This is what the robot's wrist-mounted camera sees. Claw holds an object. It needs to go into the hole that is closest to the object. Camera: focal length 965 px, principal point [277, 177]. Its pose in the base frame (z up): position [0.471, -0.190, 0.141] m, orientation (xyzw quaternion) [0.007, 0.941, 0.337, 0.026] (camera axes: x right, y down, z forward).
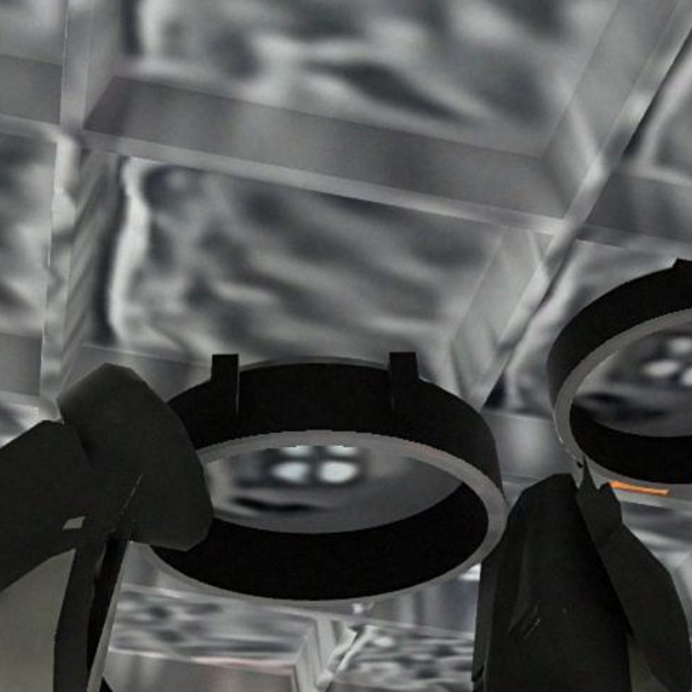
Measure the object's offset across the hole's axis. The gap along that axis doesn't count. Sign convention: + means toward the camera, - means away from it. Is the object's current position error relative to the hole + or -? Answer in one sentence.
The error is +.
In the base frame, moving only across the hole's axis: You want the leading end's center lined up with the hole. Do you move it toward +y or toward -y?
+y
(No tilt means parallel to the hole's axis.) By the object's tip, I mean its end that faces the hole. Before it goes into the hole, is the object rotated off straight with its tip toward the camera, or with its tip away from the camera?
It's rotated with its tip toward the camera.
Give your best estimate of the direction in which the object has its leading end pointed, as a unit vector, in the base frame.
[0.04, -0.10, -0.99]
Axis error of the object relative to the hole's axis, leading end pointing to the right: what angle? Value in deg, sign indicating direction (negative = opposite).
-2.3
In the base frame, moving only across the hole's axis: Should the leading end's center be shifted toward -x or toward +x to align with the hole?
+x
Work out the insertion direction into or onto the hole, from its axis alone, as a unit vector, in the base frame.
[0.00, 0.00, -1.00]
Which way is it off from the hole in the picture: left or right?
Right
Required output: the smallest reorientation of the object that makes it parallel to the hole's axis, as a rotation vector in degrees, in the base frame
[6, 2, 0]
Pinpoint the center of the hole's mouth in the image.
[282, 324]
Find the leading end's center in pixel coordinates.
[312, 445]
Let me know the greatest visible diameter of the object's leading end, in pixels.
335 px
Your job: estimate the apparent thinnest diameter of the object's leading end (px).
171 px
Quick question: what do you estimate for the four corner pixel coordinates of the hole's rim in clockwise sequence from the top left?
[80, 146], [555, 234], [435, 460], [56, 399]
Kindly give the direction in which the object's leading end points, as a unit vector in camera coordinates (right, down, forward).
[0.00, -0.71, 0.71]
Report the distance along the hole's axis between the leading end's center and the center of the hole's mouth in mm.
24 mm
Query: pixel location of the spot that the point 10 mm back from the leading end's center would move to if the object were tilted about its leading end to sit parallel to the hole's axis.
[311, 513]
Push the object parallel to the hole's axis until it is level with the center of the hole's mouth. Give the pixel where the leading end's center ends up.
[315, 310]
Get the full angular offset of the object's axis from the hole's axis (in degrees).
6.1 deg
